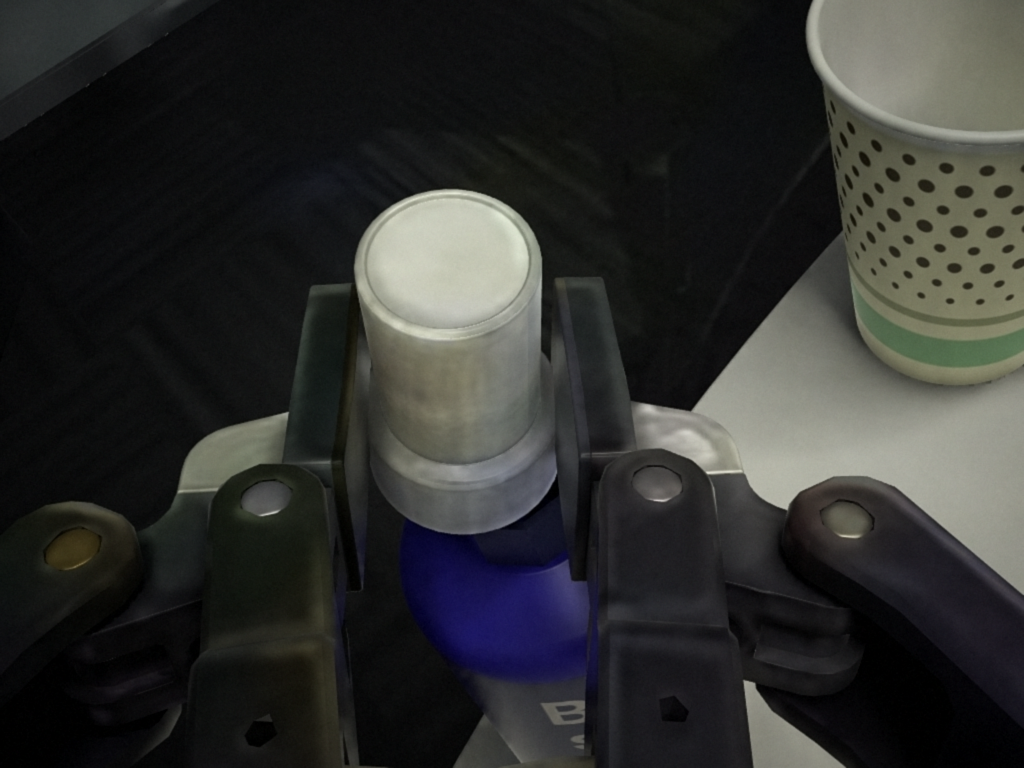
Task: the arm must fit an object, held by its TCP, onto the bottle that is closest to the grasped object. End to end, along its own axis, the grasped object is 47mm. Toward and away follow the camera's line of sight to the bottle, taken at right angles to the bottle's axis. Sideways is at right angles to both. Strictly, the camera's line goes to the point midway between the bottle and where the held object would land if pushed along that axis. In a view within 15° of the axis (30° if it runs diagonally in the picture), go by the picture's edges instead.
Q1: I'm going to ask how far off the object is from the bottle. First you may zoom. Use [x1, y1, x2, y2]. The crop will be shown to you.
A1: [200, 210, 640, 650]
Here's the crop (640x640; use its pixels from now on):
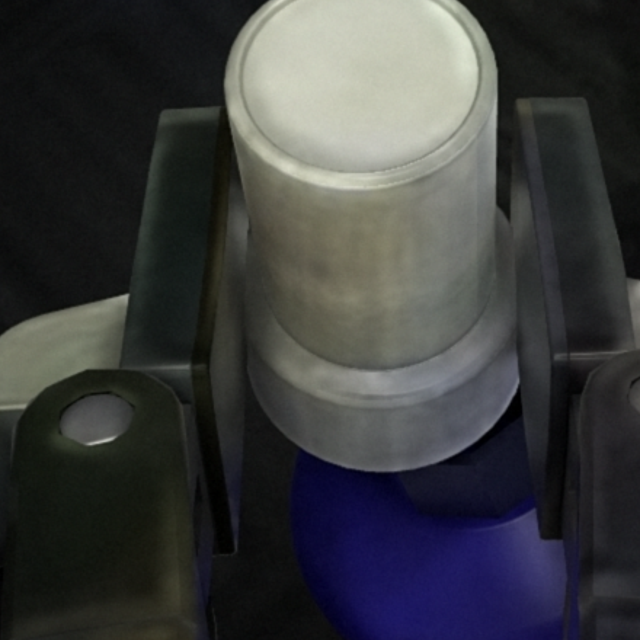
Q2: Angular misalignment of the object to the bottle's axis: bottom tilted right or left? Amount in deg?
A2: left, 10°
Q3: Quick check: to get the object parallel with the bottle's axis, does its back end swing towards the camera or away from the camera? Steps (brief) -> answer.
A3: Bottom at (386, 344)
30 mm back along its center line: (372, 187)
If it were straight, that would be at (293, 161)
The difference has a component of 49.0 px towards the camera
At about 8.22 px/mm, that's 49.0 / 8.22 = 6.0 mm
Its back end leans asin(6.0 / 30) = 12° that way, so its bottom points away from the camera
Final answer: away
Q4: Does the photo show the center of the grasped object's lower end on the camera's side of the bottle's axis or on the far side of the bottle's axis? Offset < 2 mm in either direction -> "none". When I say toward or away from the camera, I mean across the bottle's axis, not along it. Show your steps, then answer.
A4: Bottom at (386, 344), bottle at (450, 373)
Gap along the axis ≈ 6.0 mm
Pushed straight on, it lands at (401, 375)
Its miss has a component of 20.0 px away from the camera
Scale that way ≈ 7.65 px/mm
Offset = 20.0 / 7.65 = 2.6 mm
Final answer: far side
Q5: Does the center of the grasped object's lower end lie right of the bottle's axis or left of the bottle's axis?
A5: left
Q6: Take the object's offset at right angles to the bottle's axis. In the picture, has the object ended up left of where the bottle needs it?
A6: Yes
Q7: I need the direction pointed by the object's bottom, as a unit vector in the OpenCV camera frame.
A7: [0.00, 0.51, 0.86]
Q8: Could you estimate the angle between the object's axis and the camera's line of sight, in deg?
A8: 27°
